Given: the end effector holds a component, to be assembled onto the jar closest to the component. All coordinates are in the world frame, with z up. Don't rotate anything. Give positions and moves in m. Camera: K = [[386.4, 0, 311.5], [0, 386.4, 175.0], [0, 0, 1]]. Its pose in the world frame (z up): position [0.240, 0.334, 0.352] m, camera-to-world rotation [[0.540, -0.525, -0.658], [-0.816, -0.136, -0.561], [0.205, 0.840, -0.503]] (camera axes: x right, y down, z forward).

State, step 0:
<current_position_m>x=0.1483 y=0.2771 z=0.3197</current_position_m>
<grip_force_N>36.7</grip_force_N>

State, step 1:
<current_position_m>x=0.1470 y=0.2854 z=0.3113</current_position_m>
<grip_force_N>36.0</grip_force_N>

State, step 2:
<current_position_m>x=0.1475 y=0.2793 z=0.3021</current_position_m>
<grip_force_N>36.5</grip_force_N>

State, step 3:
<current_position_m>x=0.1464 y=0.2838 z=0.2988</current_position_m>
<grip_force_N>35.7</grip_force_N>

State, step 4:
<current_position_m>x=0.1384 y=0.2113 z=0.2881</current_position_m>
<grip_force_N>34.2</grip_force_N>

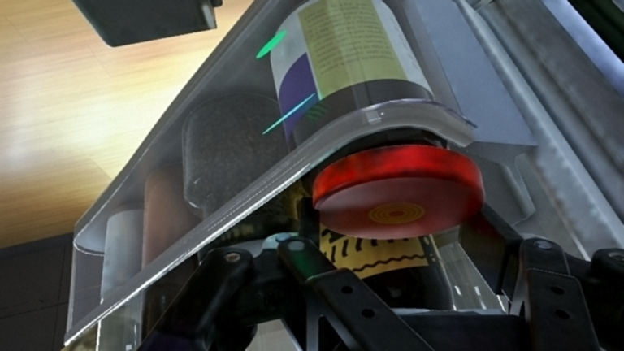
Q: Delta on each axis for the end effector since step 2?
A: x=-0.0091 y=-0.0680 z=-0.0140
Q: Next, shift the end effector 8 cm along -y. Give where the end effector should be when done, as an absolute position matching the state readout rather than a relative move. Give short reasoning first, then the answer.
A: Now at x=0.1384 y=0.2113 z=0.2881
Move by x=0.0000 y=-0.0800 z=0.0000
x: 0.1384 + 0.0000 = 0.1384
y: 0.2113 - 0.0800 = 0.1313
z: 0.2881 + 0.0000 = 0.2881
Answer: x=0.1384 y=0.1313 z=0.2881
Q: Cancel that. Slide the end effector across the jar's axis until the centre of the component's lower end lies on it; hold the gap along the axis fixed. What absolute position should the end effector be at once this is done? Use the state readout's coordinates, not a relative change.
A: x=0.1308 y=0.2094 z=0.2881
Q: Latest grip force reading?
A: 34.2 N
